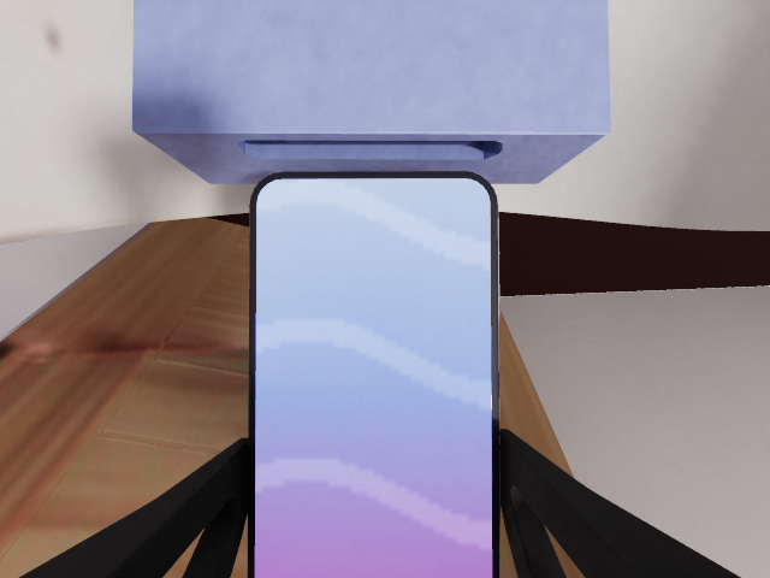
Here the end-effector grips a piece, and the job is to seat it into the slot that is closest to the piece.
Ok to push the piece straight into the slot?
Yes. It's lined up and straight, so slide it straight in.
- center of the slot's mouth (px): (372,150)
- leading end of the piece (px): (374,172)
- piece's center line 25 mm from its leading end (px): (374,259)
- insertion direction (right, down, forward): [-0.01, -1.00, 0.03]
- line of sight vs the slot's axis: 68°
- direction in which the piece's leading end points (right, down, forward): [0.00, -1.00, 0.02]
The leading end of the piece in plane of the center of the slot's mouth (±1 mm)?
no
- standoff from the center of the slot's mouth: 7 mm
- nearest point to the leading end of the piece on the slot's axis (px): (372,174)
